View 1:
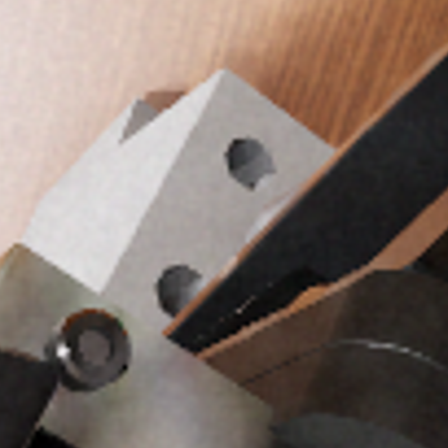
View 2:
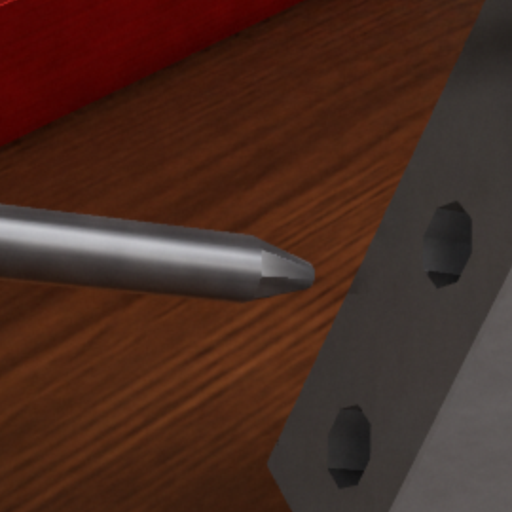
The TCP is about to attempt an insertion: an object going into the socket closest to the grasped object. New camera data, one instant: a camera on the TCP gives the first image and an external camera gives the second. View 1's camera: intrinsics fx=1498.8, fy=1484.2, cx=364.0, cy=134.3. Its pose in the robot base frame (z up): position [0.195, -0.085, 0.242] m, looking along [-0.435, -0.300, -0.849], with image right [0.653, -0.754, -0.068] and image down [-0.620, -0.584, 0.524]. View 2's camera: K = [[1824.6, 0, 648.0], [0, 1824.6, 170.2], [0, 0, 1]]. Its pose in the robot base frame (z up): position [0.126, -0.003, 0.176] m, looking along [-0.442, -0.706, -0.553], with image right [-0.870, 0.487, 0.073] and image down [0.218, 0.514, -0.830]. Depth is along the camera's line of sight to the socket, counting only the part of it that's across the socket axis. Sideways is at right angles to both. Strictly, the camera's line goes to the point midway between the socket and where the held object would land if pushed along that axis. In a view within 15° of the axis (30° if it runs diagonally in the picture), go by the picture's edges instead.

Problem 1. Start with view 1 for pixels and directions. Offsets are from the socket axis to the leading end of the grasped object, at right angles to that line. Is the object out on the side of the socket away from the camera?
Yes

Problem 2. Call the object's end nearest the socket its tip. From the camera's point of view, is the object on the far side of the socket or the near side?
The far side

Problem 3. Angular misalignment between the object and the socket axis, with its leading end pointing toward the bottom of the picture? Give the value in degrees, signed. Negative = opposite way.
1
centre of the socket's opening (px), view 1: [182, 293]
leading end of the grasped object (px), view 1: [252, 240]
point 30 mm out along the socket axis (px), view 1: [283, 239]
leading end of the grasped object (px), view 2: [310, 276]
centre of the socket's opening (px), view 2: [447, 244]
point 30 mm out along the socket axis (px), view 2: [190, 202]
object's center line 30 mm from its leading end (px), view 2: [30, 245]
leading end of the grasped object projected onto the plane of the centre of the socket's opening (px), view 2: [412, 291]
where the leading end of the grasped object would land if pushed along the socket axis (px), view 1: [211, 263]

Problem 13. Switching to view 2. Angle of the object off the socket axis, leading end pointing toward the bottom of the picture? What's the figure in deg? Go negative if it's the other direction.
-1
